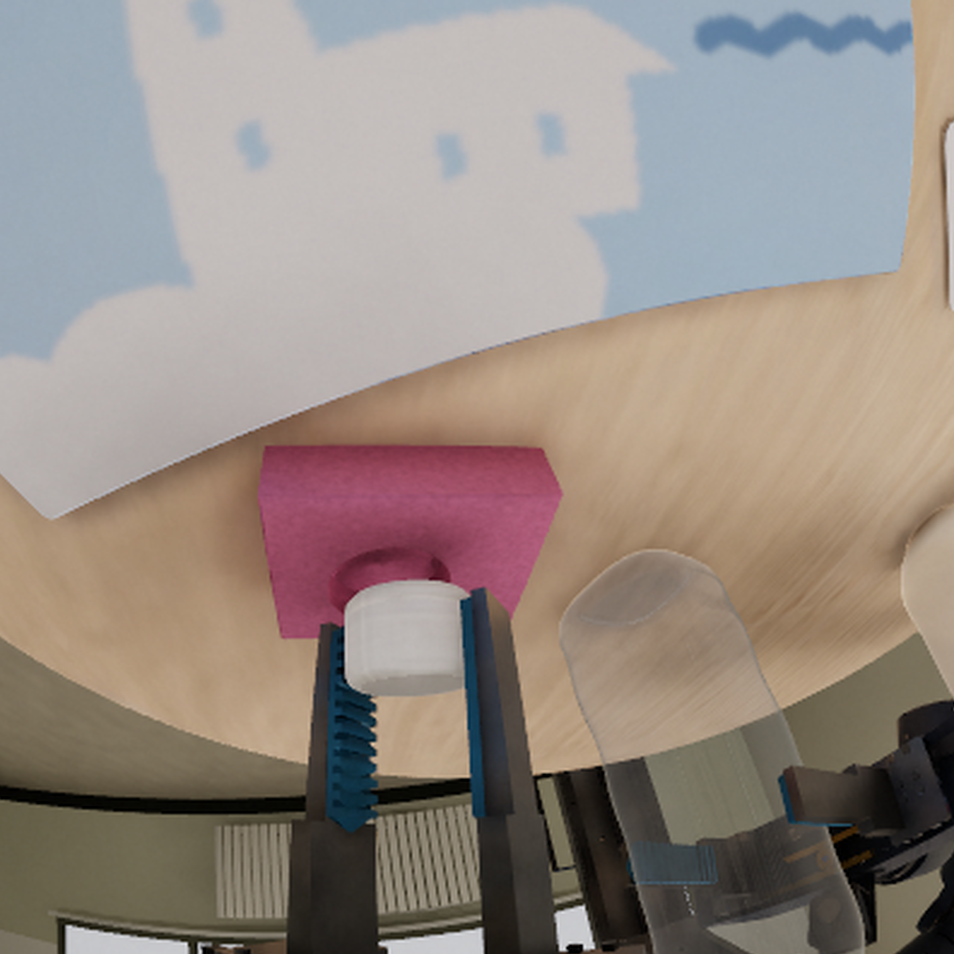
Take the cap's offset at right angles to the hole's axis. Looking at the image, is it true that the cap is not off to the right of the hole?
No

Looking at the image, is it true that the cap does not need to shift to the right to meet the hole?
Yes

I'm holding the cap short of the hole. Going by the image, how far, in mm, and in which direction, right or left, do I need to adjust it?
5 mm, left

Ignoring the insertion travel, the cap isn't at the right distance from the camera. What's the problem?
It's too close to the camera.

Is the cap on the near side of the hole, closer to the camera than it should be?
Yes

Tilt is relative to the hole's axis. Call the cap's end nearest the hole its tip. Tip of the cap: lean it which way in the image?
Left

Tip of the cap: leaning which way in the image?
Right

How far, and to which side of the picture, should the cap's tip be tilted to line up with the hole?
5° to the left

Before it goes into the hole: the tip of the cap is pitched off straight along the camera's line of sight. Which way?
Toward the lens

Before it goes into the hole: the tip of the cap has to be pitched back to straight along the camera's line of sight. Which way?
Away from the lens

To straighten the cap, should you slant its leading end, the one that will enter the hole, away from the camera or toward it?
away
